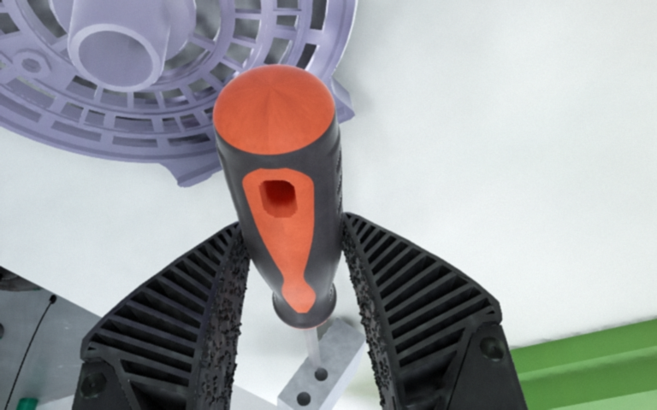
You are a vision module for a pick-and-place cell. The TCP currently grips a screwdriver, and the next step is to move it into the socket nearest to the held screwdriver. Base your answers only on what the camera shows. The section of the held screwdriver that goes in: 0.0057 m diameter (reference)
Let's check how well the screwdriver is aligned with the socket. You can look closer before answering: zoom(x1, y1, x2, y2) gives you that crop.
zoom(270, 310, 370, 410)
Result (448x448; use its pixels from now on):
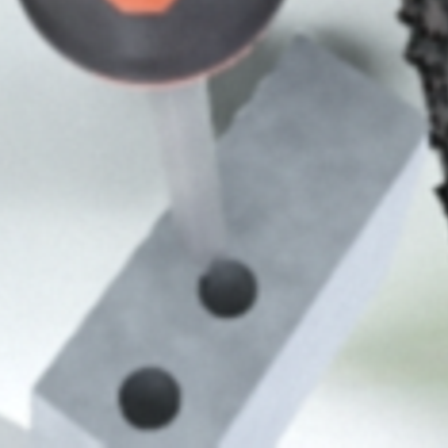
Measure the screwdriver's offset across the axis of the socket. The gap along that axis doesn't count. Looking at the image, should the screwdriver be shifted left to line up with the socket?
No
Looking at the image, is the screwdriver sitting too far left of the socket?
Yes
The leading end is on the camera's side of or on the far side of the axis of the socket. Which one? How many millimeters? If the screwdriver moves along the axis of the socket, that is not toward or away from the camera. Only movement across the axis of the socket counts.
0.6 mm to the camera's side
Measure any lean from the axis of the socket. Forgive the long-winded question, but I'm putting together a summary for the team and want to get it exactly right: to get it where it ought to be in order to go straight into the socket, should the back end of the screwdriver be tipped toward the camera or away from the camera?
Away
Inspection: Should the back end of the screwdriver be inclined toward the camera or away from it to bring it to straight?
The back end should be inclined 8° away from the camera.
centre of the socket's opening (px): (227, 288)
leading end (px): (205, 263)
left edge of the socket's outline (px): (197, 283)
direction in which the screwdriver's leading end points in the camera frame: [0.02, 0.57, 0.82]
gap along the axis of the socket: 8.0 mm
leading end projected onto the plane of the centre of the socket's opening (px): (201, 289)
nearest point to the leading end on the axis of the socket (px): (232, 262)
